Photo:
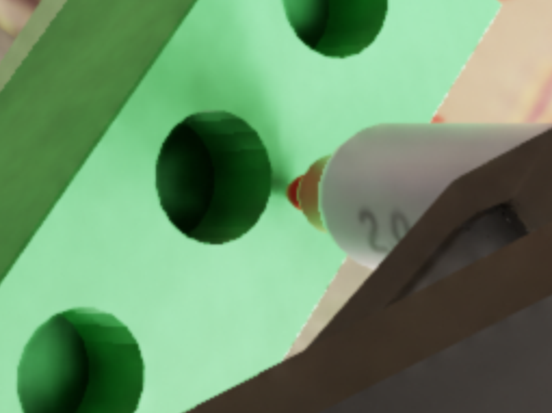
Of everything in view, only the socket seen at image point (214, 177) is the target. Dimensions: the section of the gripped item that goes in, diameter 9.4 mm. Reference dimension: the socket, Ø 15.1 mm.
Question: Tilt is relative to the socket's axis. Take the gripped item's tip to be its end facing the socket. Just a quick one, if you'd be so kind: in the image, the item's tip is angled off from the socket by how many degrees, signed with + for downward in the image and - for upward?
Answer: -2°
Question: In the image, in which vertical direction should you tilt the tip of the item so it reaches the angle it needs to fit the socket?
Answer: Down
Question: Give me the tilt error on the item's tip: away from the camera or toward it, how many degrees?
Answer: Away from the camera, 3°
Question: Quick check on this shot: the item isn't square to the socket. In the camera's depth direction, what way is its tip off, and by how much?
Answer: Away from the camera, 3°
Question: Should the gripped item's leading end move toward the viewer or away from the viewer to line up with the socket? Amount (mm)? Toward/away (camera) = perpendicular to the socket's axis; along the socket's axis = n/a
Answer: 9.8 mm toward
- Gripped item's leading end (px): [292, 192]
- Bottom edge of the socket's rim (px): [216, 244]
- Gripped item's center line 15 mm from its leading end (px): [363, 195]
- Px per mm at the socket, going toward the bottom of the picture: 8.9
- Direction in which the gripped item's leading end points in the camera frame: [-0.62, -0.02, 0.78]
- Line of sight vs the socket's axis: 32°
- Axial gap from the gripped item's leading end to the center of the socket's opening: 0.9 mm
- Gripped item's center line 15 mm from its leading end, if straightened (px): [369, 190]
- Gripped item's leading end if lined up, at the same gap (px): [219, 177]
